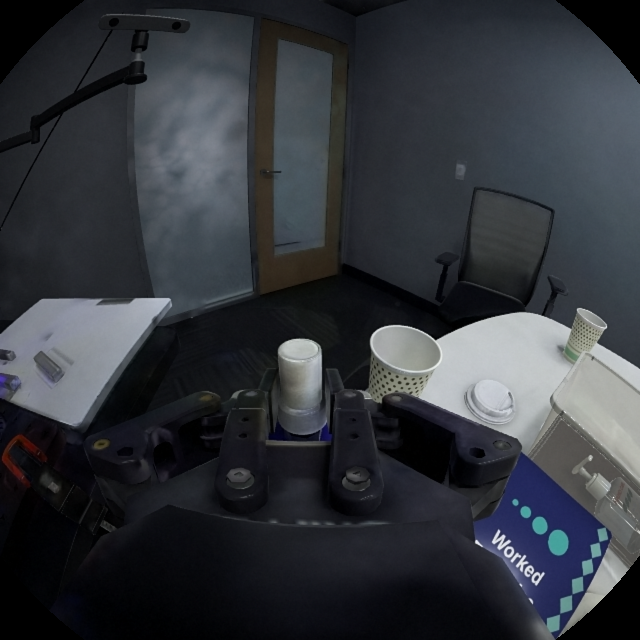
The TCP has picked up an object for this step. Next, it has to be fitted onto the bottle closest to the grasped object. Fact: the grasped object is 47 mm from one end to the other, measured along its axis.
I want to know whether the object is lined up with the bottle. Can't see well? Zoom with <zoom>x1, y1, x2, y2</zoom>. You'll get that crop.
<zoom>230, 330, 390, 490</zoom>
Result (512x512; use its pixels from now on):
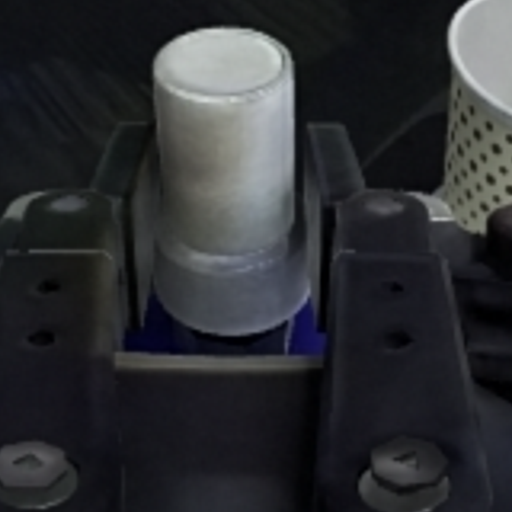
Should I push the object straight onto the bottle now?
No. Swing the object's back end 5° towards the camera, pivoting on its lower end. Then push it straight on.
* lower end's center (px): (233, 277)
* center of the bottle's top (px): (233, 297)
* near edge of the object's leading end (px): (233, 337)
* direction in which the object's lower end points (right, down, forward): [0.00, 0.90, 0.43]
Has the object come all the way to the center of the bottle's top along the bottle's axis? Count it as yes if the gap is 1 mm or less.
no
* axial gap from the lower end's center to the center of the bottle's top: 5.6 mm
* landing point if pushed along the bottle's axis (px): (233, 296)
